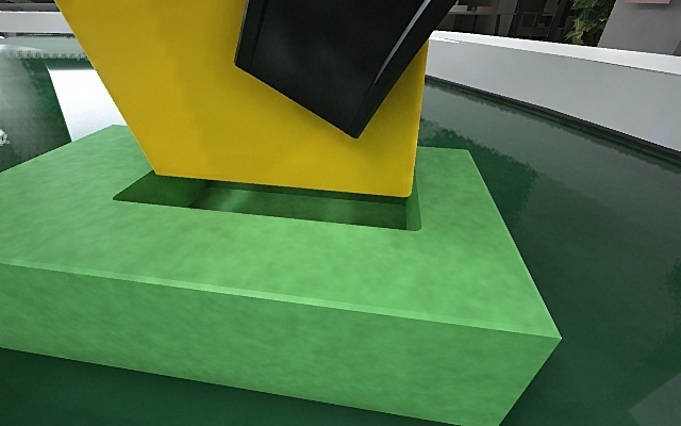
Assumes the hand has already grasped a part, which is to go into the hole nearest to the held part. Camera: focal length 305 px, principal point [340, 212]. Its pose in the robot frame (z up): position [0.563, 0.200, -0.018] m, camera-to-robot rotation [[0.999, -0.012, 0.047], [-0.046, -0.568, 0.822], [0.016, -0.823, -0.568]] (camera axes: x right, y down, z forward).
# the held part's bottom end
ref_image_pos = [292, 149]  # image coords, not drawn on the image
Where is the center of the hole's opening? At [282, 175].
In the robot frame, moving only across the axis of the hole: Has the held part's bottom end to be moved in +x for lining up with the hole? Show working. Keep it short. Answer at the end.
Move right ≈ -3.2 mm, along [0.99, 0.13, 0.00]
Move away from the camera ≈ -5.7 mm, along [-0.13, 0.99, 0.00]
x: -3.2 × 0.99 + -5.7 × -0.13 = -2.4 mm
Final answer: no

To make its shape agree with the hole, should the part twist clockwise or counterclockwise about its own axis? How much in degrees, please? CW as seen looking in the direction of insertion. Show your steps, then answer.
Across its bottom, its midline runs from [189, 143] to [414, 157]
Matched to the hole, that would run from [184, 147] to [414, 151]
So it's rolled about 5° clockwise
Final answer: 5° counterclockwise

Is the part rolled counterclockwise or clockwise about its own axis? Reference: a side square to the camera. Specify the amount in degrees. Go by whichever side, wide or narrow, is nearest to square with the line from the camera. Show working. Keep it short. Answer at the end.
Across its bottom, its midline runs from [189, 143] to [414, 157]
Square to the camera, that would run from [169, 171] to [405, 130]
So it's rolled about 25° clockwise
Final answer: 25° clockwise

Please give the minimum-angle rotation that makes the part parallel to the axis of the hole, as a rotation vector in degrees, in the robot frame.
[-8, 5, 0]

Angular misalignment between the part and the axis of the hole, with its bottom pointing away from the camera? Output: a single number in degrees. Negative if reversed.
7

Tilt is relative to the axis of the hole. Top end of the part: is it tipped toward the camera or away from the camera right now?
toward

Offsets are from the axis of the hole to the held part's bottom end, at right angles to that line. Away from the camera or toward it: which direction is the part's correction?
Toward the camera.

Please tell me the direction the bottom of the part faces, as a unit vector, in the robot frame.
[0.09, 0.14, -0.99]
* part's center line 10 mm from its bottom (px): [285, 113]
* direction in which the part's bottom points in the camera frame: [0.07, 0.73, 0.68]
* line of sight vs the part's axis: 60°
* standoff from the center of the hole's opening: 4.4 mm
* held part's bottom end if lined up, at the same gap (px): [280, 159]
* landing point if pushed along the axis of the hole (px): [293, 164]
